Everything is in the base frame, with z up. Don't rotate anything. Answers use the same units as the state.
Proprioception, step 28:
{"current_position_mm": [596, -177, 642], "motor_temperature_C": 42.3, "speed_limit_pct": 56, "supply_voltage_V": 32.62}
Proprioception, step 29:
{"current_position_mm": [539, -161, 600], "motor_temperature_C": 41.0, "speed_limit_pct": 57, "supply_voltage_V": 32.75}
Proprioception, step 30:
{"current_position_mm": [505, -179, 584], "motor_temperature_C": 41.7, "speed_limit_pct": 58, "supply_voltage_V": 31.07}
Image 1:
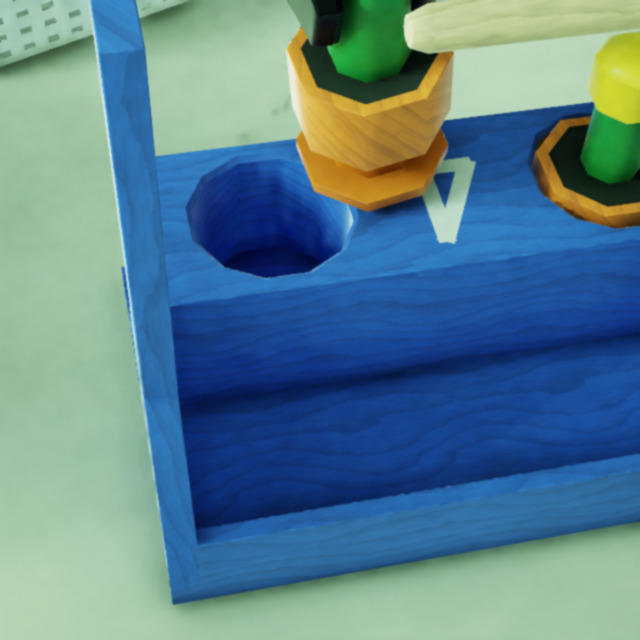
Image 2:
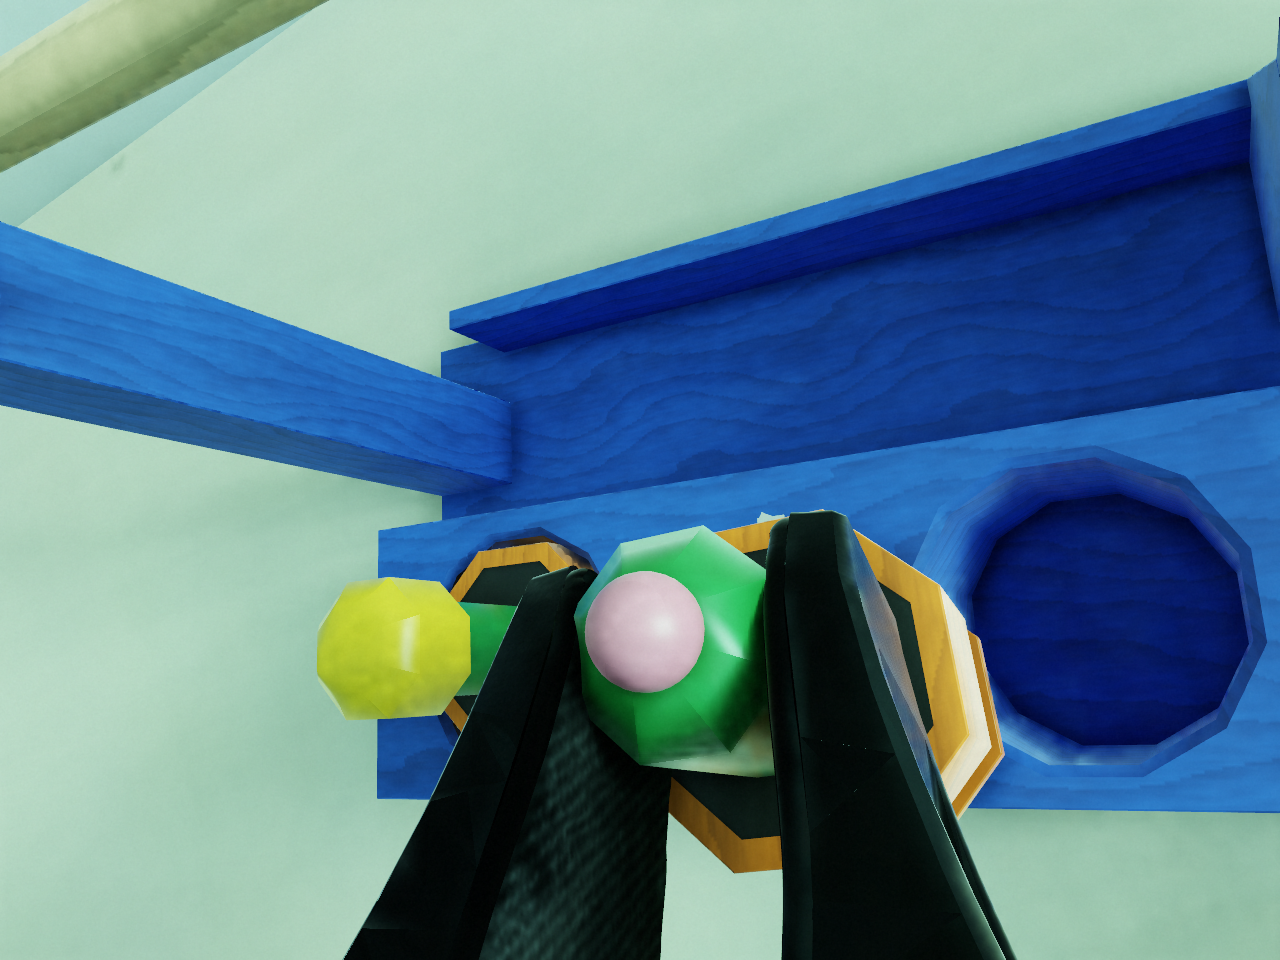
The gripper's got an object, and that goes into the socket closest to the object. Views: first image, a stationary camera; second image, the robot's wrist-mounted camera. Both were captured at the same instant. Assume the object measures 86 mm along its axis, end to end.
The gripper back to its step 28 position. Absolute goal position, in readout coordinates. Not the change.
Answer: [596, -177, 642]
